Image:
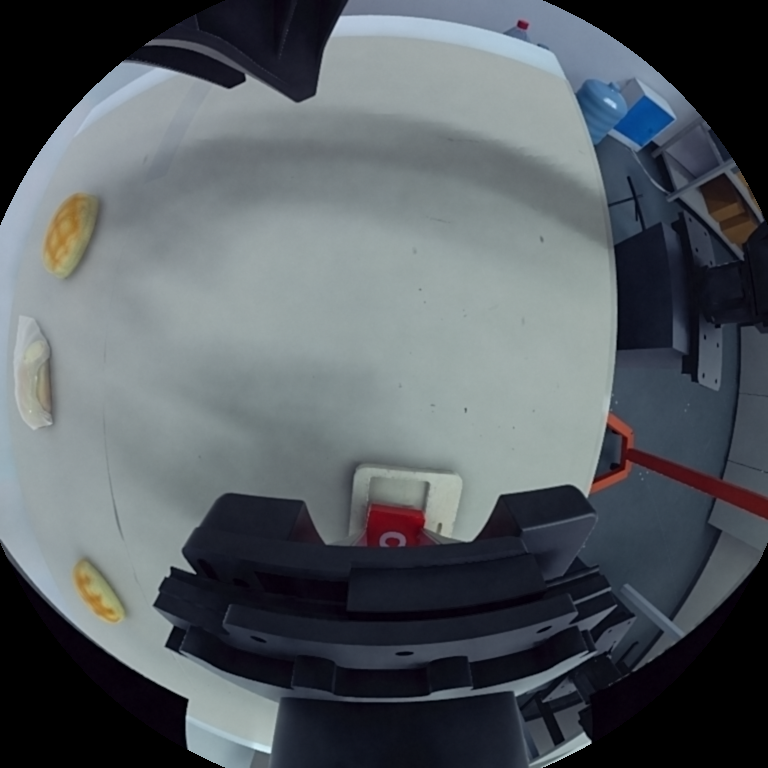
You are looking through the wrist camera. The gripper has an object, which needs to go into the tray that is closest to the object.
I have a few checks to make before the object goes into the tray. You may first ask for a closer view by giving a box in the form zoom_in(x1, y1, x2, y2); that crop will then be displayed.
zoom_in(300, 420, 470, 590)
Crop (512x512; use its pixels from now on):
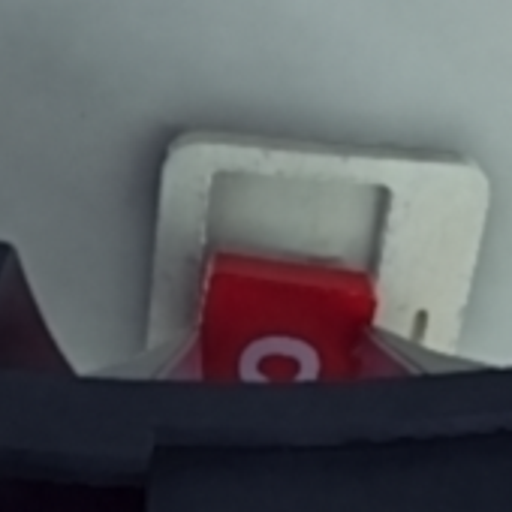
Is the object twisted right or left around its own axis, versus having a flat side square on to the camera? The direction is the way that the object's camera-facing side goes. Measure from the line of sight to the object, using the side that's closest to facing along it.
right
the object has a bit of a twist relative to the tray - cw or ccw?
cw
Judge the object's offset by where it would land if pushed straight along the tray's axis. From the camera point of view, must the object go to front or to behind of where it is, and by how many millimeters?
To behind, 1.5 mm
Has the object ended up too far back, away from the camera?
No
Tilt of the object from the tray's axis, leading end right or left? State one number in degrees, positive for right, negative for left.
0
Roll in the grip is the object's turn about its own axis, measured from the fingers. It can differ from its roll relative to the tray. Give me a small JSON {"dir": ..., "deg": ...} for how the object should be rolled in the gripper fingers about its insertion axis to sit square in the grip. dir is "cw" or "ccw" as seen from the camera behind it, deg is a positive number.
{"dir": "ccw", "deg": 11}
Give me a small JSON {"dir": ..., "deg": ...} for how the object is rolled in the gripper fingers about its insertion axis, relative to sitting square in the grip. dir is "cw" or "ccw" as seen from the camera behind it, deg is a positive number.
{"dir": "cw", "deg": 11}
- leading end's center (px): [279, 329]
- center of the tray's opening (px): [280, 334]
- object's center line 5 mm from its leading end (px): [279, 343]
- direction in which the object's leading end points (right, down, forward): [0.01, -0.05, 1.00]
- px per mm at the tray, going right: 5.1
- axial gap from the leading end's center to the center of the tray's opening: 0.6 mm
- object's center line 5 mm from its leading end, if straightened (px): [280, 343]
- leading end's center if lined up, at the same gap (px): [280, 336]
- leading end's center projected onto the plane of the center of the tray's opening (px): [279, 328]
